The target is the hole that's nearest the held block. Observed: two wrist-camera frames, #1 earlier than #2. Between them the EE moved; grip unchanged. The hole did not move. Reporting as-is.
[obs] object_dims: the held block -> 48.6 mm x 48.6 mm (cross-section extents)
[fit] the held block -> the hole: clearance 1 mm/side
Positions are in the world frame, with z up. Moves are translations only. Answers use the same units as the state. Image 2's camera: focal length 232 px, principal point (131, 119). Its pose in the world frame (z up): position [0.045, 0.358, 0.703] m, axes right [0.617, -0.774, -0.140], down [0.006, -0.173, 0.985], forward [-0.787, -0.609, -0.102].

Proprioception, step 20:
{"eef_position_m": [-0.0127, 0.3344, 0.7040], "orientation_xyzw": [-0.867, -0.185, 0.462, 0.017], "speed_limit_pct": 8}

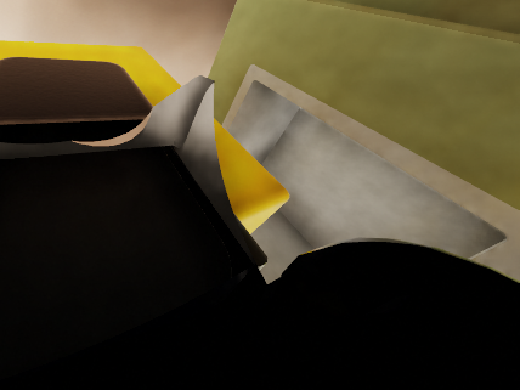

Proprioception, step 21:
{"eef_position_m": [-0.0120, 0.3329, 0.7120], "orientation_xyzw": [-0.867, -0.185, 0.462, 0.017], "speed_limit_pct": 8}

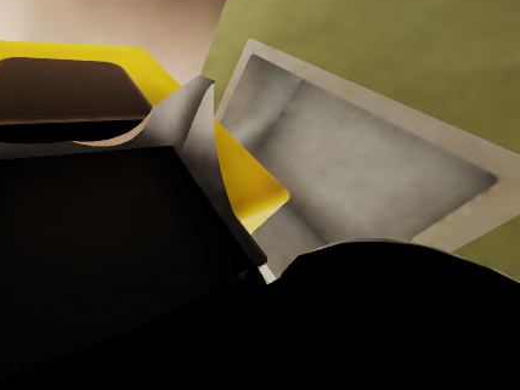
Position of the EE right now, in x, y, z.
[-0.0120, 0.3329, 0.7120]

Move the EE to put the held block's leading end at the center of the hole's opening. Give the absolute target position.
[0.0057, 0.3054, 0.7081]

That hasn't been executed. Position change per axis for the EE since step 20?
[0.0007, -0.0015, 0.0080]
